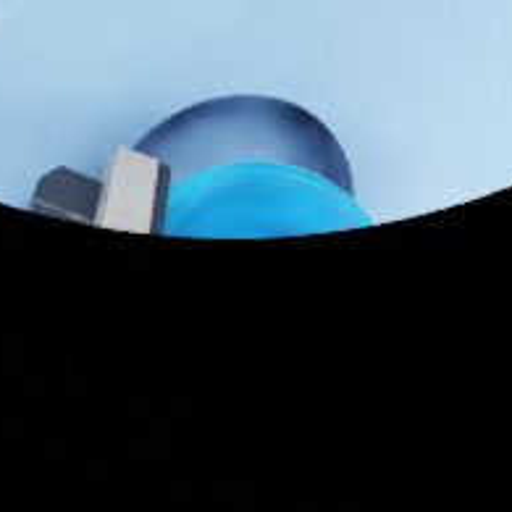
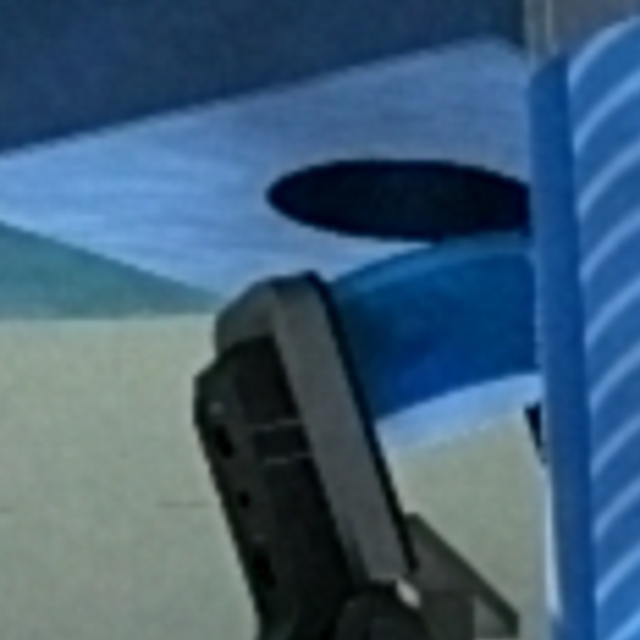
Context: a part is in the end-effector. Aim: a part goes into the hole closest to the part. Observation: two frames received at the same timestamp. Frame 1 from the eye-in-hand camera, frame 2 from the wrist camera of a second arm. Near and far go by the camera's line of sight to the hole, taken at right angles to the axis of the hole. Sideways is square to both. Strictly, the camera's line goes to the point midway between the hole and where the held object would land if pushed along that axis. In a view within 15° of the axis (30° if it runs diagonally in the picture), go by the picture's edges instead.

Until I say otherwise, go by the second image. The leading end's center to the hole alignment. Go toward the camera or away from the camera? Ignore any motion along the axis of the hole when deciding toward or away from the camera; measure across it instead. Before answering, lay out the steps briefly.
The second image: leading end at (405, 278), hole at (406, 201)
The first image: leading end at (255, 281), hole at (228, 219)
Let g be the gap along the axis, d the offset away from the second image's camera, and s the offset to the right in the second image
s ≈ -0.1 mm
In the second image it looks 9.1 mm out along the axis: 0.96 g + 0.3 d = 9.1
In the first image it looks 8.0 mm out along the axis: 0.56 g - 0.71 d - 0.41 s = 8.0
Solving: g = 10.4 mm, d = -3.0 mm
Answer: Away
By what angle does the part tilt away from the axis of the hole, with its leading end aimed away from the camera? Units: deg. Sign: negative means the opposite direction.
-2
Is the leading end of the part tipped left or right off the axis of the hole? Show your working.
Leading end at (405, 278)
10 mm back along its center line: (432, 356)
If it were straight, that would be at (406, 359)
The difference has a component of 26.9 px right
At about 8.35 px/mm, that's 26.9 / 8.35 = 3.2 mm
Its back end leans asin(3.2 / 10) = 19° that way, so its leading end points left
Answer: Left
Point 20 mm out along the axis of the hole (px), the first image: (282, 301)
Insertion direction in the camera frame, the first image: [-0.30, -0.49, 0.82]
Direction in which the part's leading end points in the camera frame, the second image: [-0.33, -0.95, 0.00]
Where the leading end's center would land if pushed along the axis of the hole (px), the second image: (405, 194)
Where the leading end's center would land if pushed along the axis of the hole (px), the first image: (228, 239)
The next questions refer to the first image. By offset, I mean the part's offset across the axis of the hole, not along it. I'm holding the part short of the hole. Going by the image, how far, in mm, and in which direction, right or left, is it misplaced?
1.4 mm, left
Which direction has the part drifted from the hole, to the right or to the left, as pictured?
It has drifted to the left.
